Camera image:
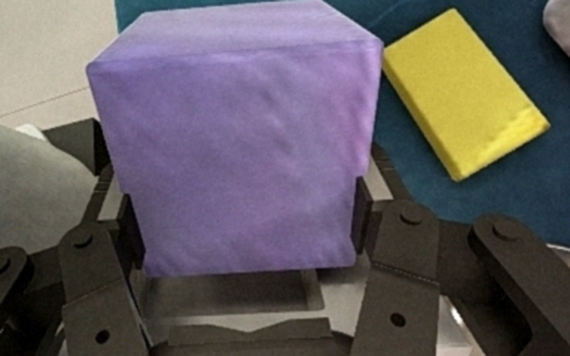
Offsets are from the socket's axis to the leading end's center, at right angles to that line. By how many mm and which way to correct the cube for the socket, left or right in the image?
11 mm left
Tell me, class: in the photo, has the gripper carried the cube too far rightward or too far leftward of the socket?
It has carried it too far rightward.
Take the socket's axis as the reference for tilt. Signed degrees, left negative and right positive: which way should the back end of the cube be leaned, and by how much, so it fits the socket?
+2°
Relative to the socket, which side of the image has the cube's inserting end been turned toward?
Right
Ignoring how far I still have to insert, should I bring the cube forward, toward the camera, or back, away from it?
I should bring it forward.
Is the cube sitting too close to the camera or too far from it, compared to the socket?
Too far
